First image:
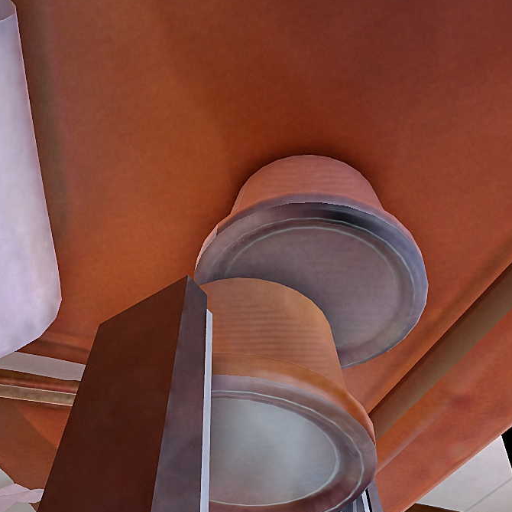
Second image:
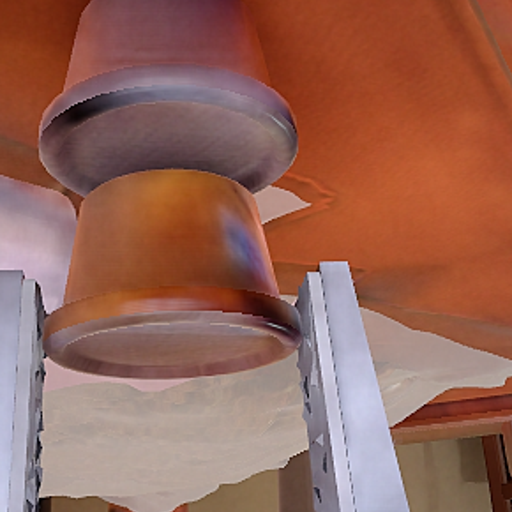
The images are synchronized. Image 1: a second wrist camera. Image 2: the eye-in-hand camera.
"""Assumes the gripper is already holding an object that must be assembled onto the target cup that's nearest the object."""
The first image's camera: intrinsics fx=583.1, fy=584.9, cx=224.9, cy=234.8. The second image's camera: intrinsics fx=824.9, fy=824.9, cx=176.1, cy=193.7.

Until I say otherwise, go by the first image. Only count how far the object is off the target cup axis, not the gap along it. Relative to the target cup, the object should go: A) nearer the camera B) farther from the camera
A
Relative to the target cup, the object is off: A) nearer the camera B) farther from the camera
B
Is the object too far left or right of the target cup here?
left
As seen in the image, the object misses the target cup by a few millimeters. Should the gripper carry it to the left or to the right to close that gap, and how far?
To the right, 10.5 mm
